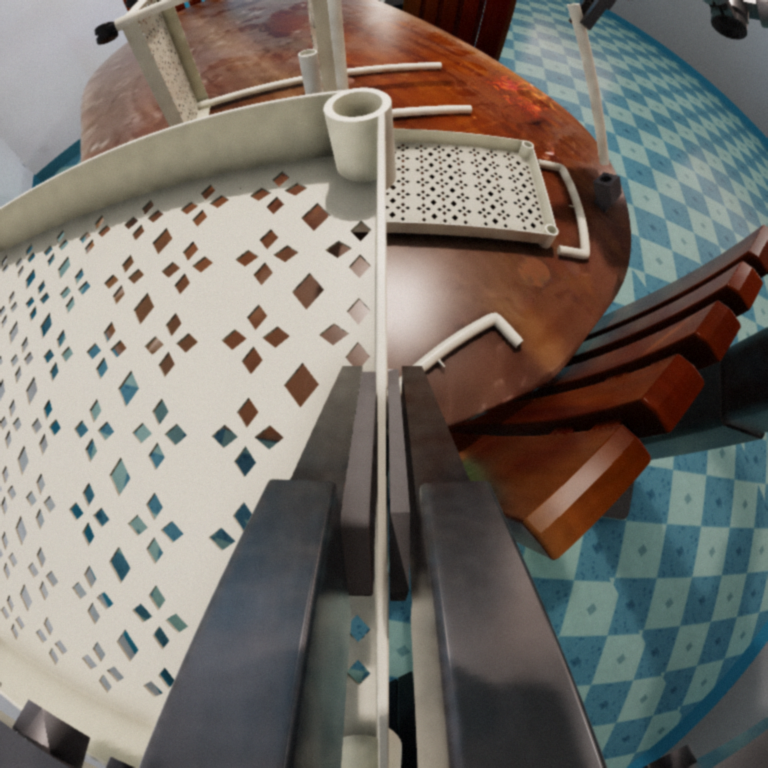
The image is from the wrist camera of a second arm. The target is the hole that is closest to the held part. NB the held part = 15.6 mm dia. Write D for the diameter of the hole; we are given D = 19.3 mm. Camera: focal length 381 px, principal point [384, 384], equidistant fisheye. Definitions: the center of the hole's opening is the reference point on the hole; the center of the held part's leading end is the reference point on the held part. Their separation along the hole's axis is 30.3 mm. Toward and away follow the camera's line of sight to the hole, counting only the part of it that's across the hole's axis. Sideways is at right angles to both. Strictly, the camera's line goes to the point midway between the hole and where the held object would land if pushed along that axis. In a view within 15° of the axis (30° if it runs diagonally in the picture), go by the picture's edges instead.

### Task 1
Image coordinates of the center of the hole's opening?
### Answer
[605, 178]

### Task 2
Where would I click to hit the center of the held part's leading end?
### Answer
[604, 162]

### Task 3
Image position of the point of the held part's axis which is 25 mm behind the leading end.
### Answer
[602, 148]

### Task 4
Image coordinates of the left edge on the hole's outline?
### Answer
[600, 179]

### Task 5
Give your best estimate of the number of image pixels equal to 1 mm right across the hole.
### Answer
0.6

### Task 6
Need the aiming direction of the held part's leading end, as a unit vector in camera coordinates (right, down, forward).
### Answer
[0.44, 0.46, 0.77]

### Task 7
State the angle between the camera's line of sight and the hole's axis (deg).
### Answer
61

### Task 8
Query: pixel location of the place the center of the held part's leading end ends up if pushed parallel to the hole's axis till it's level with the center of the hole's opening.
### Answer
[607, 179]

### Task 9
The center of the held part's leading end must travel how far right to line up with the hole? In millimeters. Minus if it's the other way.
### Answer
-1.9

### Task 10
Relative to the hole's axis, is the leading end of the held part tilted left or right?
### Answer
Left

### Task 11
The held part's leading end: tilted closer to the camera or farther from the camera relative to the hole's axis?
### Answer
Farther

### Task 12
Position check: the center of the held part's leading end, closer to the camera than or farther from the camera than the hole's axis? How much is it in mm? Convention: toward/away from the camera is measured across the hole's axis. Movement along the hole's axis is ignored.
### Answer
Can't tell exactly from this view: somewhere between 9.0 mm closer and 5.0 mm farther. I'd look again from closer, or from another side.
